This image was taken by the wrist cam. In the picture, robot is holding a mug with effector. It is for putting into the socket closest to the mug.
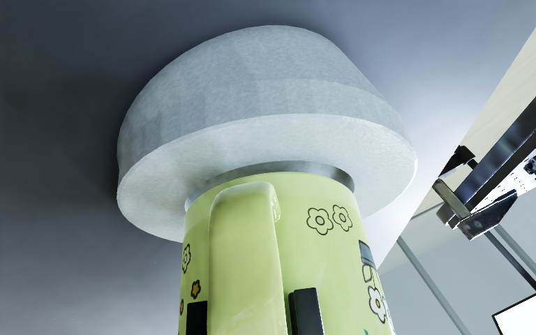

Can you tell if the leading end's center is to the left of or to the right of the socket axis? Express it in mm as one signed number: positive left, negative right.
+0.8
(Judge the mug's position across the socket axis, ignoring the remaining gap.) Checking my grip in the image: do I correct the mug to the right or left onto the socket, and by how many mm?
Right, 0.8 mm
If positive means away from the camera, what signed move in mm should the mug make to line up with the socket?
+5.9 mm
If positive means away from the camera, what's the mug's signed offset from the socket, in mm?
-5.9 mm
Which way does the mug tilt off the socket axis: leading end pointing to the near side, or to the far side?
Far side
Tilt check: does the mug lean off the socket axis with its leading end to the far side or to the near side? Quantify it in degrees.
Far side, 5°
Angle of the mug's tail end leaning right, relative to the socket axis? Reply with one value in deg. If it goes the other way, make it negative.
-1
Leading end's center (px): (271,217)
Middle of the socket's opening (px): (270,203)
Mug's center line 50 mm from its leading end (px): (283,327)
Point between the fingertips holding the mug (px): (259,312)
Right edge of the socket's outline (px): (354,192)
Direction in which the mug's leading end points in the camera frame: [-0.10, -0.82, 0.56]
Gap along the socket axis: 9.9 mm
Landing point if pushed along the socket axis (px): (268,199)
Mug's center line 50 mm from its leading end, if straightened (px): (285,328)
